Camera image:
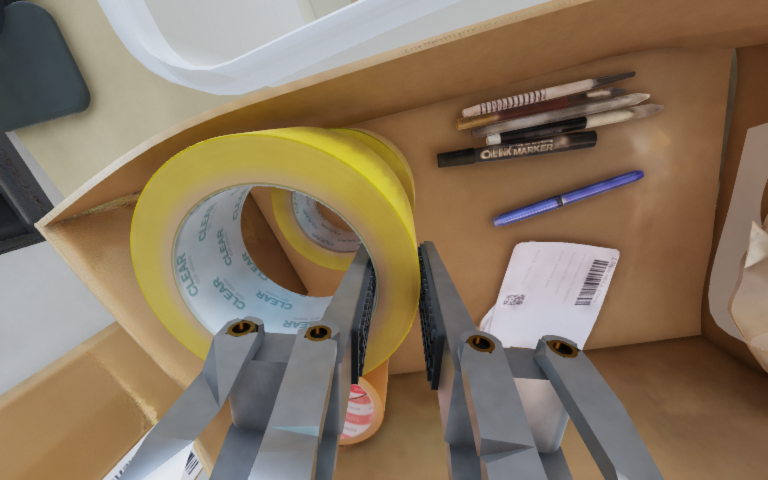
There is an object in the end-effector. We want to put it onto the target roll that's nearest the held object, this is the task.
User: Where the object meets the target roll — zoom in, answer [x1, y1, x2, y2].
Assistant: [160, 30, 520, 390]
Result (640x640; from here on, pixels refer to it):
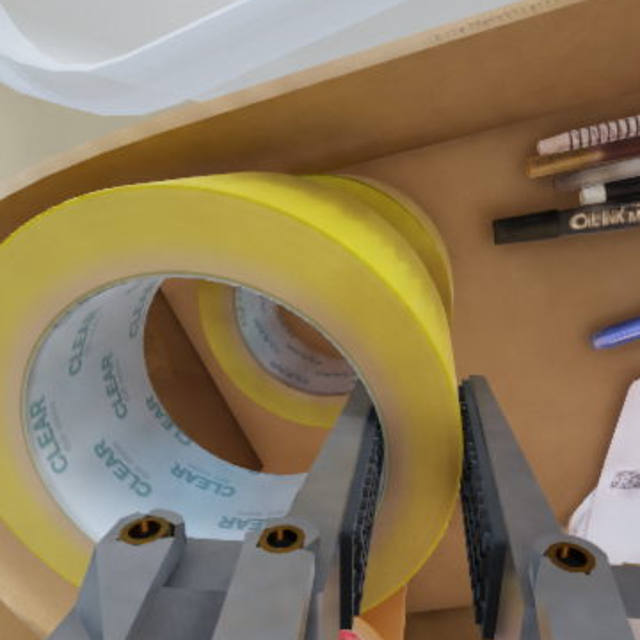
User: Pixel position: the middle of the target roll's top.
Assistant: (322, 312)
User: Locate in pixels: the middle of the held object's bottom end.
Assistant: (275, 359)
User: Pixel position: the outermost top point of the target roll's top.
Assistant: (315, 172)
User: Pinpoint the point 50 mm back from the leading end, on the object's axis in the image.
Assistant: (222, 433)
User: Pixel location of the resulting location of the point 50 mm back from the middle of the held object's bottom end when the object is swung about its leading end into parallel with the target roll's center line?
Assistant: (212, 424)
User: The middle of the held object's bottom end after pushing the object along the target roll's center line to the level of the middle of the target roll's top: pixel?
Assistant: (323, 309)
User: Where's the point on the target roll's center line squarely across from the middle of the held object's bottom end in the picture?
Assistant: (273, 363)
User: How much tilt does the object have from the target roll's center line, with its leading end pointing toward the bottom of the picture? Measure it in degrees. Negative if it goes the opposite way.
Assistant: -3
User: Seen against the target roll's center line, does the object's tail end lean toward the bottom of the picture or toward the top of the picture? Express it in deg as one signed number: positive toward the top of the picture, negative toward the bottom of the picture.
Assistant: -3
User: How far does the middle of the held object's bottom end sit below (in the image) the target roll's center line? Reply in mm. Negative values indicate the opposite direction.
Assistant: -1.2
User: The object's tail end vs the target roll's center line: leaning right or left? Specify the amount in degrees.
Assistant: right, 3°
